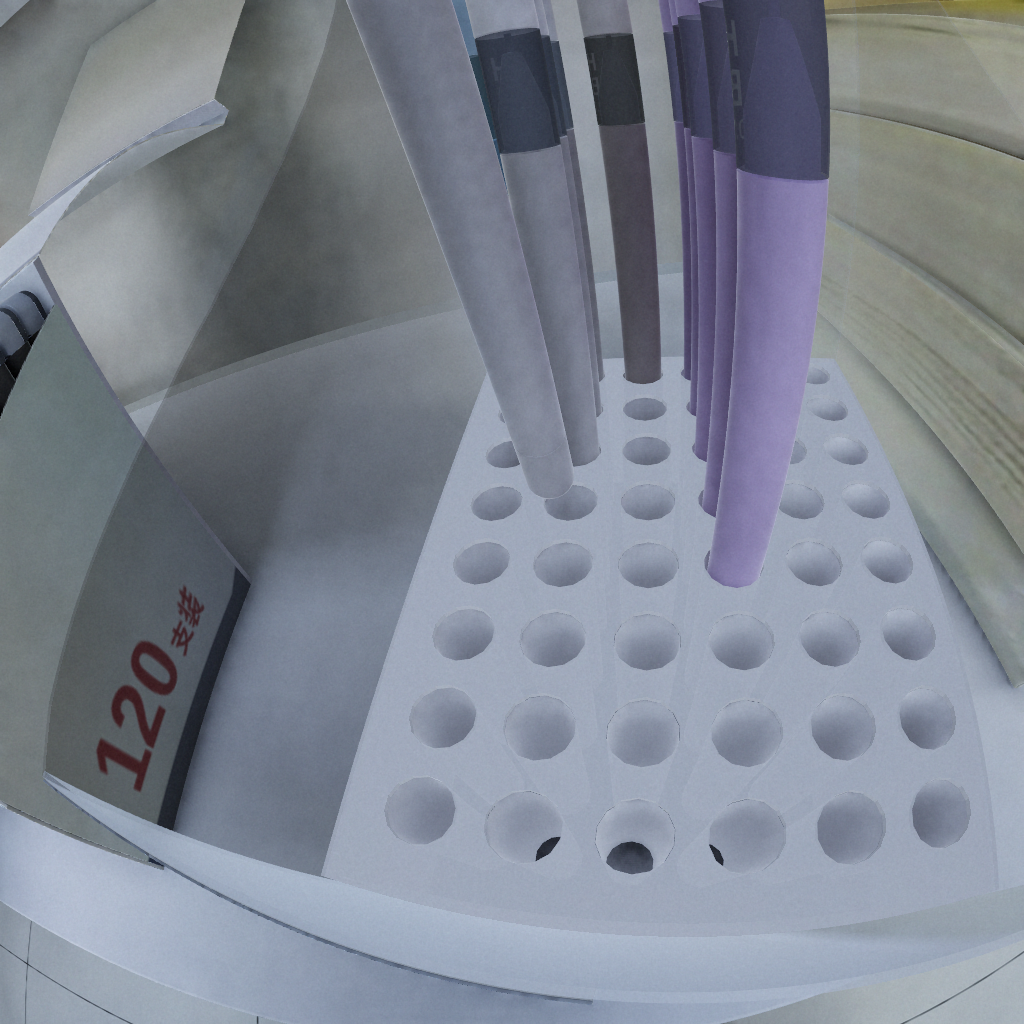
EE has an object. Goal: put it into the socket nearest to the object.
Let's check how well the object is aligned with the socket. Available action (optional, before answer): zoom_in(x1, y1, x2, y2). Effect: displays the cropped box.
zoom_in(380, 280, 660, 560)
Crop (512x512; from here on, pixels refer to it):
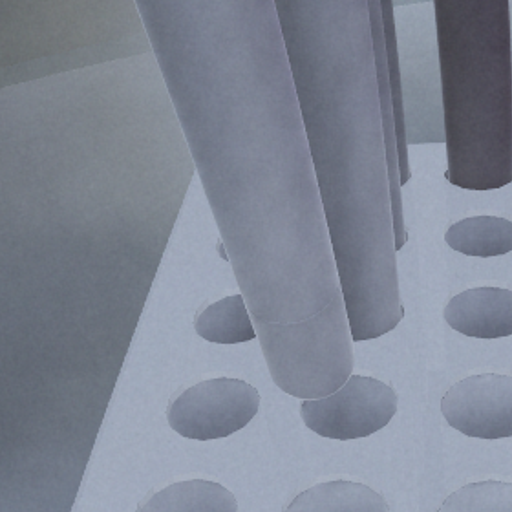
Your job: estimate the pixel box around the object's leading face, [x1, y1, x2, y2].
[271, 333, 357, 406]
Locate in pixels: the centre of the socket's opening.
(348, 402)
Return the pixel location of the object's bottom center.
(314, 368)
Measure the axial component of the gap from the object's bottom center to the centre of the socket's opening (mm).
2.0
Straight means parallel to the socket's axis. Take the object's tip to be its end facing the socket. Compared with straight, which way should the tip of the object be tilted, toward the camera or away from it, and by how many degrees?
Toward the camera, 12.3°
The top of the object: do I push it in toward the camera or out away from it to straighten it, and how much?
Out away from the camera, 12.3 degrees
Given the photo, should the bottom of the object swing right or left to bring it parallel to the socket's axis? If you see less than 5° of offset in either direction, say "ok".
ok
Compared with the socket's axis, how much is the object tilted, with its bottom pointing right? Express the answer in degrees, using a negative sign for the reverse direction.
+2.8
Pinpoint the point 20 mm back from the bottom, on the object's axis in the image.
(275, 232)
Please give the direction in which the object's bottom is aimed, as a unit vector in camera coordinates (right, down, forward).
[0.22, 0.51, 0.83]
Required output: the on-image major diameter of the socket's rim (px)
99
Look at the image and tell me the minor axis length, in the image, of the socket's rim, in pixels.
70
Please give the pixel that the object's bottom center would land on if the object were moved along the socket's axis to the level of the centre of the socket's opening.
(316, 383)
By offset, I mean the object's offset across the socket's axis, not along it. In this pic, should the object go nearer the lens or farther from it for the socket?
Nearer
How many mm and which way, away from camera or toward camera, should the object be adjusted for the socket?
3.4 mm toward the camera.
